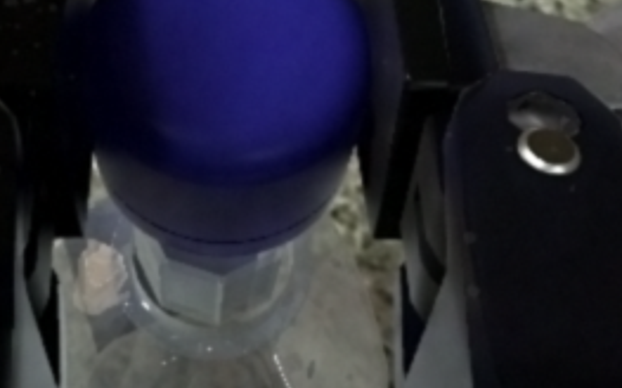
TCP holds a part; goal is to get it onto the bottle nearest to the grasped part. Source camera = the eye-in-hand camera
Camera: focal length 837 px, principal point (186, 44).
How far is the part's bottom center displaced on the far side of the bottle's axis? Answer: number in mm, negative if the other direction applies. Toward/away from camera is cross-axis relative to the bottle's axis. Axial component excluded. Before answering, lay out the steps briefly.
Bottom at (221, 136), bottle at (215, 205)
Gap along the axis ≈ 26.8 mm
Pushed straight on, it lands at (213, 230)
Its miss has a component of 24.8 px closer to the camera
Scale that way ≈ 6.53 px/mm
Offset = 24.8 / 6.53 = 3.8 mm
Answer: -3.8
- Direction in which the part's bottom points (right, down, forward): [0.01, 0.58, 0.81]
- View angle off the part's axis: 29°
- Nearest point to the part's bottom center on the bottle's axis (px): (223, 108)
